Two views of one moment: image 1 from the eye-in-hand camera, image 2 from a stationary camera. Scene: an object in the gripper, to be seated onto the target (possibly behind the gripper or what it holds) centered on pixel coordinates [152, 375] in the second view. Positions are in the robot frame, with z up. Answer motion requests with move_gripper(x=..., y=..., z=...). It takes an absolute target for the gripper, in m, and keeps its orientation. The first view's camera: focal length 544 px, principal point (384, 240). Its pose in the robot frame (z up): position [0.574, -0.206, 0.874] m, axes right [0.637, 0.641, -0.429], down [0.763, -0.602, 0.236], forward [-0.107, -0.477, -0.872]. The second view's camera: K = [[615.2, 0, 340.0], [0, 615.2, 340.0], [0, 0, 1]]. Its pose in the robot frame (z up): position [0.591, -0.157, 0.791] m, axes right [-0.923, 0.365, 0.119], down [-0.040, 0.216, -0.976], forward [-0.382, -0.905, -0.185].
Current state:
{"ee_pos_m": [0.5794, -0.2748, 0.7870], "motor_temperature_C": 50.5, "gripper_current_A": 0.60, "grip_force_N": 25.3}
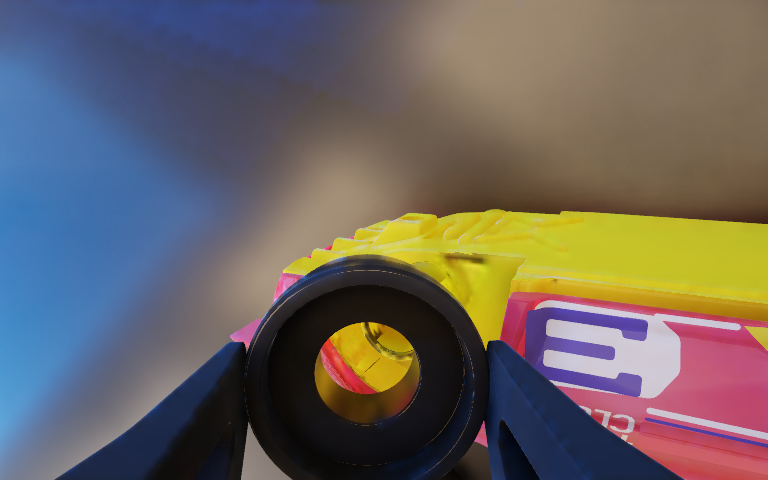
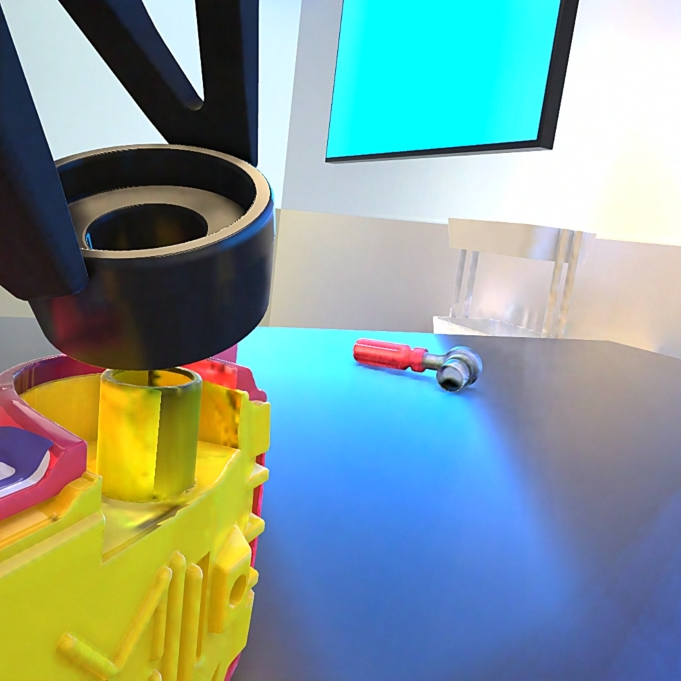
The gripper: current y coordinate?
-0.2748 m

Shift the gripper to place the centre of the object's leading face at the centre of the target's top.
move_gripper(x=0.5795, y=-0.2756, z=0.7710)

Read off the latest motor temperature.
50.5 C
